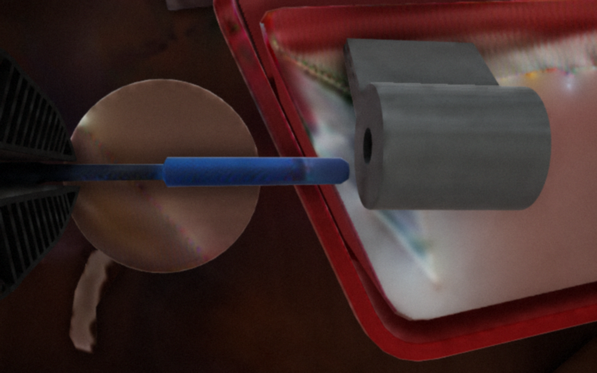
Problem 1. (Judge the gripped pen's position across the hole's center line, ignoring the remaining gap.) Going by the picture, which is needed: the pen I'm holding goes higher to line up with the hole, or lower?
higher

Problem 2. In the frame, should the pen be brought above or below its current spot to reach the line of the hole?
Above

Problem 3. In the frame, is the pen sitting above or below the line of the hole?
Below

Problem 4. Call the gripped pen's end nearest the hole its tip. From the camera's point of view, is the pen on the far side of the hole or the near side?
The far side

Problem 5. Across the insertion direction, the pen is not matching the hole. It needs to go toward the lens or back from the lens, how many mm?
Toward the lens, 5.3 mm.

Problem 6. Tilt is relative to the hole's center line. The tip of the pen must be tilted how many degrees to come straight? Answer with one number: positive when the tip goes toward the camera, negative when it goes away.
-5°

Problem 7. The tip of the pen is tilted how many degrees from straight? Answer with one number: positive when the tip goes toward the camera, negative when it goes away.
+5°

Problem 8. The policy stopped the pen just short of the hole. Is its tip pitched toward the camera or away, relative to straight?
Its tip is pitched toward the camera.
